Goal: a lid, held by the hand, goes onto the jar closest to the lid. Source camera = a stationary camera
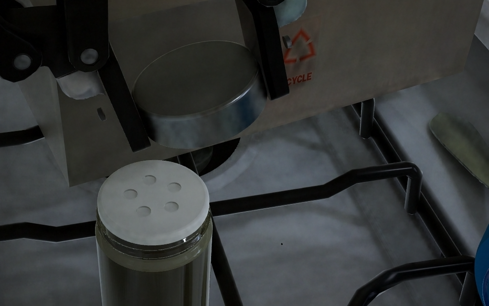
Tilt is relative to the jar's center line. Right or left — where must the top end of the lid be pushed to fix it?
It must be pushed to the right.
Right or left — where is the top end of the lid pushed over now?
It is pushed over to the left.
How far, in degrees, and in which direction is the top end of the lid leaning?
16° to the left
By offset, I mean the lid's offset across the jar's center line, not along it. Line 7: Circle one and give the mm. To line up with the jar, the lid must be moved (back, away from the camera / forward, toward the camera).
Forward, toward the camera, 15 mm
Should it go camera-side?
Yes.
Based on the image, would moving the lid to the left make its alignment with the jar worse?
No
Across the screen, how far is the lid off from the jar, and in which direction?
17 mm to the right
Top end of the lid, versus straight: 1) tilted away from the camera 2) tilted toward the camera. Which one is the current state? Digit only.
1
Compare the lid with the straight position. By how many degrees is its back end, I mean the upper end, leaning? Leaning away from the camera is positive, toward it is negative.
+3°
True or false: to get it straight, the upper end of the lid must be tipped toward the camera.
True
